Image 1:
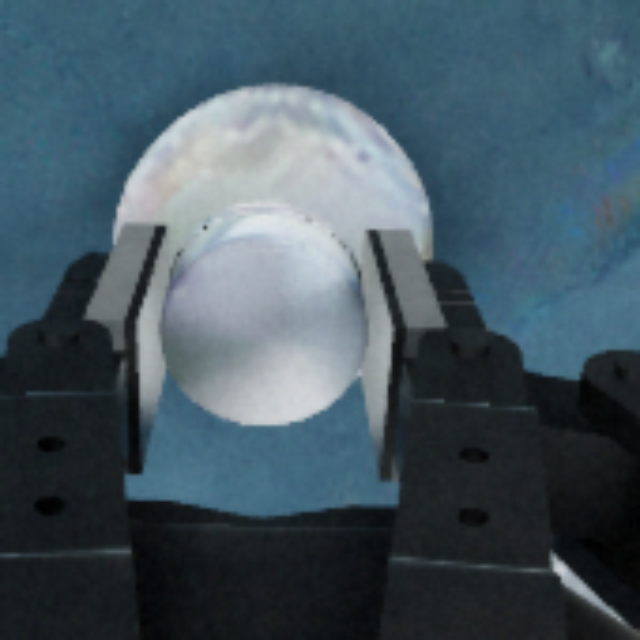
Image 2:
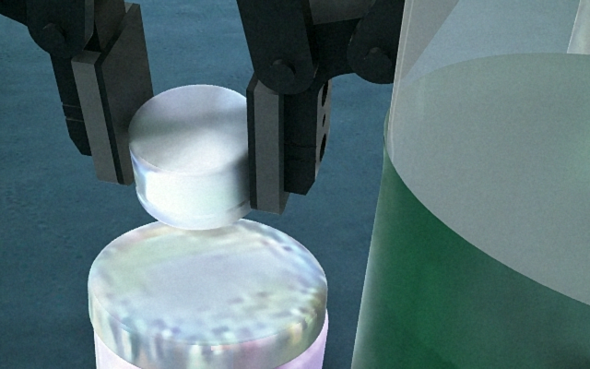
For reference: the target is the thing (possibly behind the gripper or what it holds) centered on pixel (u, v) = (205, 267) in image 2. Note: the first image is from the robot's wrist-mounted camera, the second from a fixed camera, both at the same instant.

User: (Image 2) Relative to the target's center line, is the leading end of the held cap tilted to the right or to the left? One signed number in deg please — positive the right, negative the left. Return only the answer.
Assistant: 5
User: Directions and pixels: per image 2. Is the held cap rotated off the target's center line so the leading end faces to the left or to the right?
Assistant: right
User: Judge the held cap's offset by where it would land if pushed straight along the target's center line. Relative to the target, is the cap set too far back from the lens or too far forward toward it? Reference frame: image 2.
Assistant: Too far forward toward the lens, 3.9 mm.
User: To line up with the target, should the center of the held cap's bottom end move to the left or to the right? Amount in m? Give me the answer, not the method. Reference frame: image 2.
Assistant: 0.0016 m right
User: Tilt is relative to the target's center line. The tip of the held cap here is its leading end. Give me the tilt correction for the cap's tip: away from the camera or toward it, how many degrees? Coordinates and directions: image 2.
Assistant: Toward the camera, 16°
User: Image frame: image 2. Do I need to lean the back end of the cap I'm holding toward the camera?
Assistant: No.
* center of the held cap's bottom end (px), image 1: [265, 287]
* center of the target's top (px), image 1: [268, 250]
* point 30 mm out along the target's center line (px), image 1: [268, 263]
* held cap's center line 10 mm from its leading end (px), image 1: [264, 313]
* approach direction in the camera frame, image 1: [0.02, 0.00, 1.00]
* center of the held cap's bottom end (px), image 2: [201, 185]
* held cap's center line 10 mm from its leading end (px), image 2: [198, 154]
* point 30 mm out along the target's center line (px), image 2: [208, 161]
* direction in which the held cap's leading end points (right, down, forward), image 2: [0.00, 0.72, 0.69]
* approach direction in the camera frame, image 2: [-0.07, 0.88, 0.47]
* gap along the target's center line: 0.0255 m
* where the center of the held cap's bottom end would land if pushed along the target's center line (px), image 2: [198, 276]
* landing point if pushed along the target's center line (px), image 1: [265, 273]
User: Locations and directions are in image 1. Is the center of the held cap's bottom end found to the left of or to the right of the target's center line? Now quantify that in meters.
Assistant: 0.0005 m left
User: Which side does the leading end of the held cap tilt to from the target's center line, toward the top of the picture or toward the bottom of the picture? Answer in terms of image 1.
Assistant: up
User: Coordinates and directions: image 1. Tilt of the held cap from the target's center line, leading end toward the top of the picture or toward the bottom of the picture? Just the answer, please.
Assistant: up
